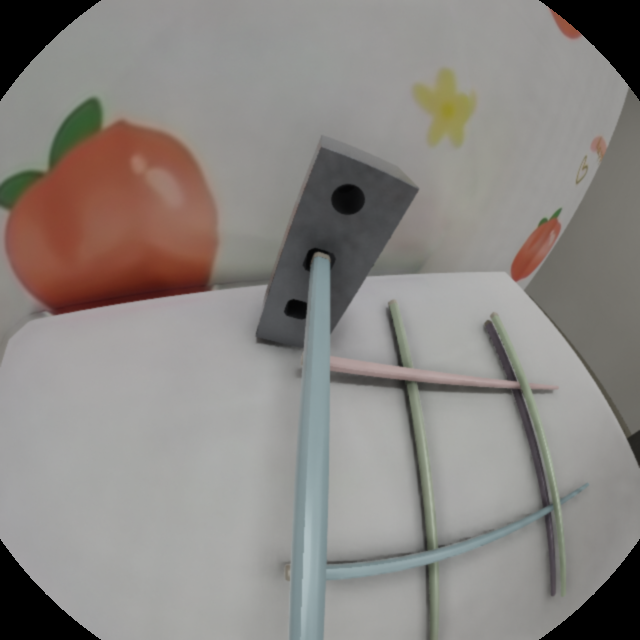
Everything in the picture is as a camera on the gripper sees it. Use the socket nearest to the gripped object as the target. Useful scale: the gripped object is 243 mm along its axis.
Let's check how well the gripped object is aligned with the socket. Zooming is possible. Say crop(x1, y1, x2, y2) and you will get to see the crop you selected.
crop(270, 190, 380, 300)
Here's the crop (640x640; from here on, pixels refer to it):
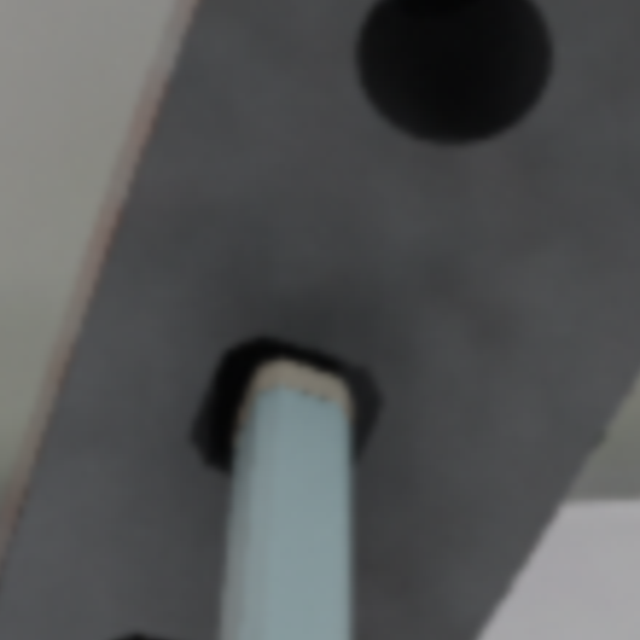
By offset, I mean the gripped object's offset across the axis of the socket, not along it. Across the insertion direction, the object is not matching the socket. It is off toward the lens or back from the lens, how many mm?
Toward the lens, 4.8 mm.
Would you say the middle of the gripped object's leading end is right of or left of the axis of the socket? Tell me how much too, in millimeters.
0.6 mm right
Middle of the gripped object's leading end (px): (294, 400)
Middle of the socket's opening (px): (285, 419)
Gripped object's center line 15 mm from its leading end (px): (289, 523)
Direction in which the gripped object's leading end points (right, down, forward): [0.02, -0.69, 0.72]
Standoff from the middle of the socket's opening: 4.8 mm
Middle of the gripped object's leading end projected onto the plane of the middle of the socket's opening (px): (294, 365)
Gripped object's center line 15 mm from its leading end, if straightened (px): (292, 532)
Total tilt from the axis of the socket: 3°
